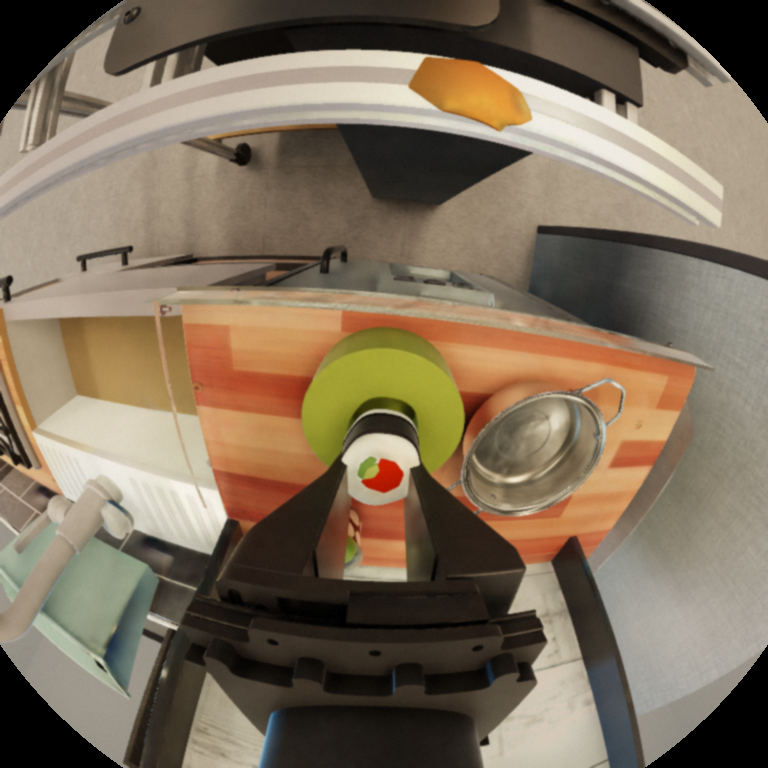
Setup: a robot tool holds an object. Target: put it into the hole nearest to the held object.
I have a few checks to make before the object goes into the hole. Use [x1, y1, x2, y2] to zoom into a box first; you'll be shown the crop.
[300, 370, 470, 540]
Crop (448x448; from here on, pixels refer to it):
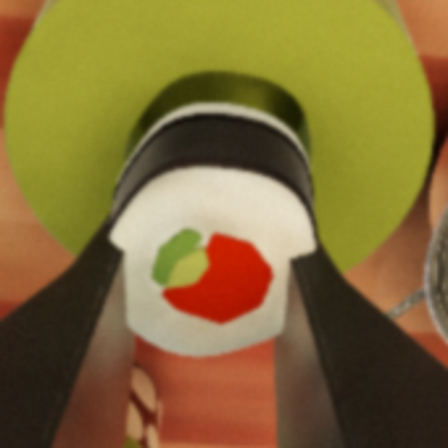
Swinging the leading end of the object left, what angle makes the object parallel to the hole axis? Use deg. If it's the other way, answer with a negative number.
1
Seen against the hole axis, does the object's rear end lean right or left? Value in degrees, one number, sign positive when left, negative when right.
1
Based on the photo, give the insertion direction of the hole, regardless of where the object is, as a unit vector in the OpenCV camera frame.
[0.02, -0.44, 0.90]
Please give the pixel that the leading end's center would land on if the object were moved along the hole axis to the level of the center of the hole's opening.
[215, 150]
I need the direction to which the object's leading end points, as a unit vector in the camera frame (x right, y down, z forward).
[0.02, -0.26, 0.97]
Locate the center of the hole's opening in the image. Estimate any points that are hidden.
[217, 151]
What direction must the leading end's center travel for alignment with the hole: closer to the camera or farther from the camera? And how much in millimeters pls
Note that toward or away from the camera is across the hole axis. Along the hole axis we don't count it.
0.2 mm farther
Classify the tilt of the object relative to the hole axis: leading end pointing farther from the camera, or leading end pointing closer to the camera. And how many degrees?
11° farther
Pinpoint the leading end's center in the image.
[213, 187]
